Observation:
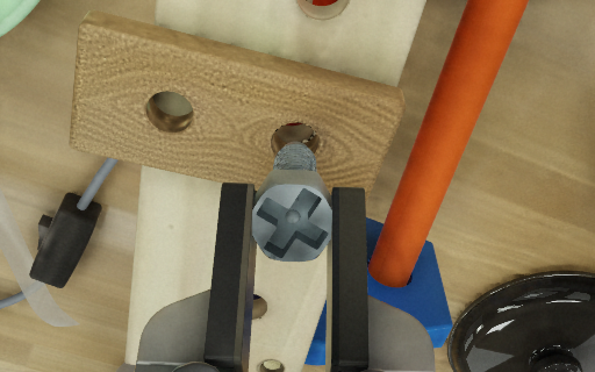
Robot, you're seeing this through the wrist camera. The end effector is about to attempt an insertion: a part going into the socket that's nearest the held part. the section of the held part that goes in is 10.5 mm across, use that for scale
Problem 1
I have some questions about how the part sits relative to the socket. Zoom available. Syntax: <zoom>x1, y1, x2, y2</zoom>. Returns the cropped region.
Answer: <zoom>200, 90, 400, 290</zoom>
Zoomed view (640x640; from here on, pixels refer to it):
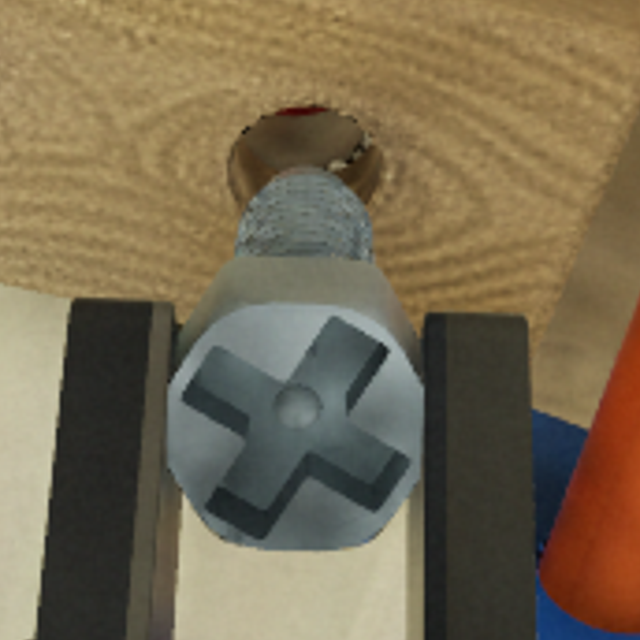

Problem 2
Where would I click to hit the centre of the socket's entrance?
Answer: x=306, y=172

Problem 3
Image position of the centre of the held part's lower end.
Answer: x=306, y=210

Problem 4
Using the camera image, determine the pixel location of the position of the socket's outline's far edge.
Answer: x=304, y=234

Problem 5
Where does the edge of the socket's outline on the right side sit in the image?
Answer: x=380, y=174

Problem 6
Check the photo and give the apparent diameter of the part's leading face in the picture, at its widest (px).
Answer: 97

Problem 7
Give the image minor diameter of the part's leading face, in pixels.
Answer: 93

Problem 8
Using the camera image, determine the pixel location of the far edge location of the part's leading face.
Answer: x=305, y=257

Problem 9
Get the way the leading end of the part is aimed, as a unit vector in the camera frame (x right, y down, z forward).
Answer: [0.01, -0.31, 0.95]

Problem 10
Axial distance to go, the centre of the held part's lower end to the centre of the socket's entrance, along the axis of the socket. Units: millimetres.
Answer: 6.7 mm

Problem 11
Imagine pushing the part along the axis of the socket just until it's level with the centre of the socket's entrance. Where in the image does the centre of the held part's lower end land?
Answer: x=307, y=169

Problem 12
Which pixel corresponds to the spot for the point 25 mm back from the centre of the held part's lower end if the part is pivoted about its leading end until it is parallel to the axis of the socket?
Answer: x=302, y=390

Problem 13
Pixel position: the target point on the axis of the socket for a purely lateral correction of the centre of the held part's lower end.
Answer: x=305, y=214

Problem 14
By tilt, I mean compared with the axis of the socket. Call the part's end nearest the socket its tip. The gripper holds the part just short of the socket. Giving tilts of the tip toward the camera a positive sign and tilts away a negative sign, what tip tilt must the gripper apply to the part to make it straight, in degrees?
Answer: +18°

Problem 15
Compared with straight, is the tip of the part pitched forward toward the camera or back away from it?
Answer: The tip is pitched back away from the camera.

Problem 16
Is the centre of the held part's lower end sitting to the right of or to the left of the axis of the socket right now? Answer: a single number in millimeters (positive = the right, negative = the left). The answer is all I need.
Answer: 0.1

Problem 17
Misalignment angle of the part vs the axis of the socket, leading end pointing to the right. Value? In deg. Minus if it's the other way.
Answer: 0

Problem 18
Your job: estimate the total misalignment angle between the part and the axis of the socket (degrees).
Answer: 18
